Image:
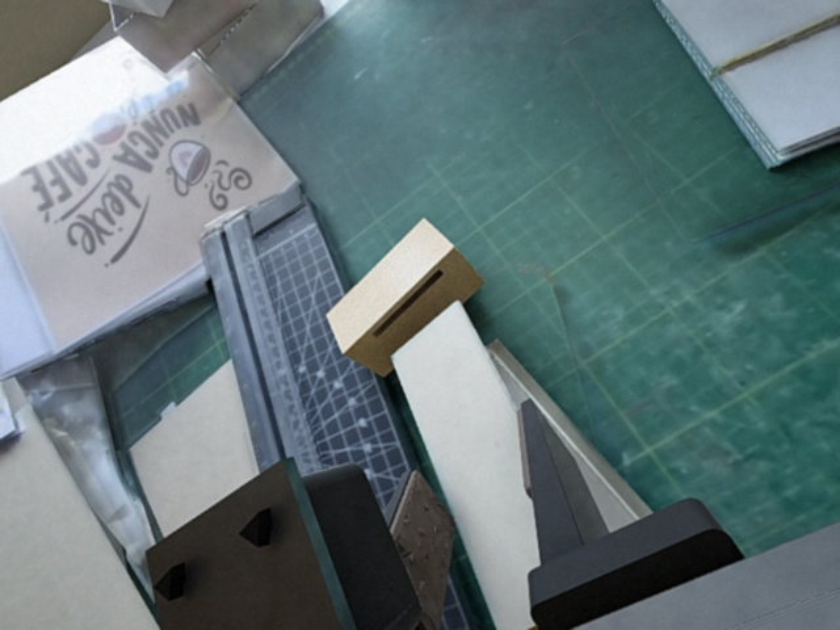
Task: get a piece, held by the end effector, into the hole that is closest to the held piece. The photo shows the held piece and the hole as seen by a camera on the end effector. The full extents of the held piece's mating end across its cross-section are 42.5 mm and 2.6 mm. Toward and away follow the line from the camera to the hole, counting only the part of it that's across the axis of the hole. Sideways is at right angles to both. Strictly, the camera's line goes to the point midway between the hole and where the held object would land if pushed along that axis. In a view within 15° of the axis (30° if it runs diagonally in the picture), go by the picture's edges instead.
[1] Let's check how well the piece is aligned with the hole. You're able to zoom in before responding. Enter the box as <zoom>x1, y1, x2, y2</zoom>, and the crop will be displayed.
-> <zoom>210, 130, 710, 630</zoom>
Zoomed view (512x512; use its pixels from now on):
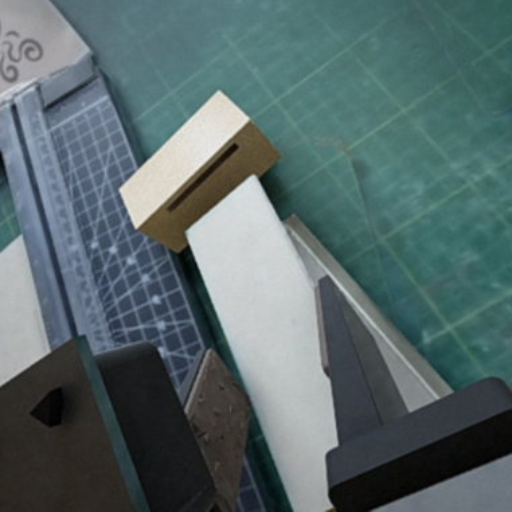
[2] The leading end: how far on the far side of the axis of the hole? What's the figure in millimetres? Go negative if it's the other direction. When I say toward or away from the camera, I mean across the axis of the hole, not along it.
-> 3.2
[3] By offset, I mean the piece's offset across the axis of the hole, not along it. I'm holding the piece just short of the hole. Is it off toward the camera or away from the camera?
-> It's off away from the camera.
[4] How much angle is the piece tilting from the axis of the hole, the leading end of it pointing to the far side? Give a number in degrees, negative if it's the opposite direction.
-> -12
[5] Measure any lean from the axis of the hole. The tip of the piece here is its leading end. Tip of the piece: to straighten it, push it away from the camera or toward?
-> Away
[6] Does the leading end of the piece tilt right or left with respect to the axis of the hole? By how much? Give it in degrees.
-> Right, 9°
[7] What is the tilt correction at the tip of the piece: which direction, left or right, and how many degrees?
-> Left, 9°
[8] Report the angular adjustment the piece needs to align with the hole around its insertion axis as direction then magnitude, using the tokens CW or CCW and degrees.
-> CW 12
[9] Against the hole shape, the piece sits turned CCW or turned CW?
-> CCW
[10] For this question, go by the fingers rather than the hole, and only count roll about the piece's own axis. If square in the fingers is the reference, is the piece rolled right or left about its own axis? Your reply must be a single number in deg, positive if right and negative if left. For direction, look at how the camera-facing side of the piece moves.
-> -11
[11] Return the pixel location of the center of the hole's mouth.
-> (201, 178)
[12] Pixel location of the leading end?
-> (218, 204)
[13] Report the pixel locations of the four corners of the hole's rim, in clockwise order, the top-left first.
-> (165, 209), (234, 142), (239, 147), (170, 212)
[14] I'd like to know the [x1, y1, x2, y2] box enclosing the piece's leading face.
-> [186, 172, 252, 232]
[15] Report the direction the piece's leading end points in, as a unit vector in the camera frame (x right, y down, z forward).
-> [-0.35, -0.75, 0.56]
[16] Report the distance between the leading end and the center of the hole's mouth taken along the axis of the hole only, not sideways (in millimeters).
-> 16.2 mm
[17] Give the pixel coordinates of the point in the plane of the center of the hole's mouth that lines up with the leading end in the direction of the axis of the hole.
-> (203, 183)
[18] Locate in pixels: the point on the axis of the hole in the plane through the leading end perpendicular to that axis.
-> (216, 198)
